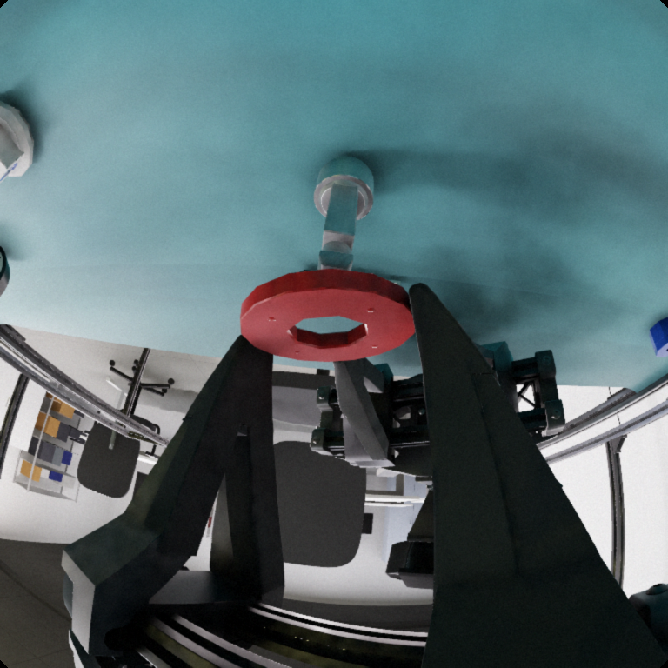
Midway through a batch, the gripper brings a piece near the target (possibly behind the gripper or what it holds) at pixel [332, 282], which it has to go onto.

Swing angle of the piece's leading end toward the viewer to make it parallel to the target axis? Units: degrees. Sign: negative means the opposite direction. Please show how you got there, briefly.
If it were straight, the piece would be seen about 56° from end-on
It's seen about 64° from end-on
Its tail end leans 64 - 56 = 8° away from the viewer, so its leading end points toward the viewer
=> -8

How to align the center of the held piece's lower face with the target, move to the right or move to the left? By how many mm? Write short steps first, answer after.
Leading end at [328, 316], target at [332, 282]
Gap along the axis ≈ 11.7 mm
Pushed straight on, it lands at [332, 281]
Its miss has a component of 0.3 px to the right
Scale that way ≈ 3.66 px/mm
Offset = 0.3 / 3.66 = 0.1 mm
=> left, 0.1 mm

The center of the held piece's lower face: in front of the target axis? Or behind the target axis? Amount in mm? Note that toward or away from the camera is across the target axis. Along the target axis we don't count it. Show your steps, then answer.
Leading end at [328, 316], target at [332, 282]
Gap along the axis ≈ 11.7 mm
Pushed straight on, it lands at [332, 281]
Its miss has a component of 0.9 px toward the viewer
Scale that way ≈ 2.36 px/mm
Offset = 0.9 / 2.36 = 0.4 mm
=> in front, 0.4 mm

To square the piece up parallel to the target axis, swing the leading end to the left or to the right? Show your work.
Leading end at [328, 316]
10 mm back along its center line: [328, 354]
If it were straight, that would be at [323, 351]
The difference has a component of 5.4 px to the right
At about 4.21 px/mm, that's 5.4 / 4.21 = 1.3 mm
Its tail end leans asin(1.3 / 10) = 7° that way, so its leading end points to the left
=> right
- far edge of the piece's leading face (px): [323, 347]
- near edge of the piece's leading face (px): [336, 266]
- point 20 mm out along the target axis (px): [324, 346]
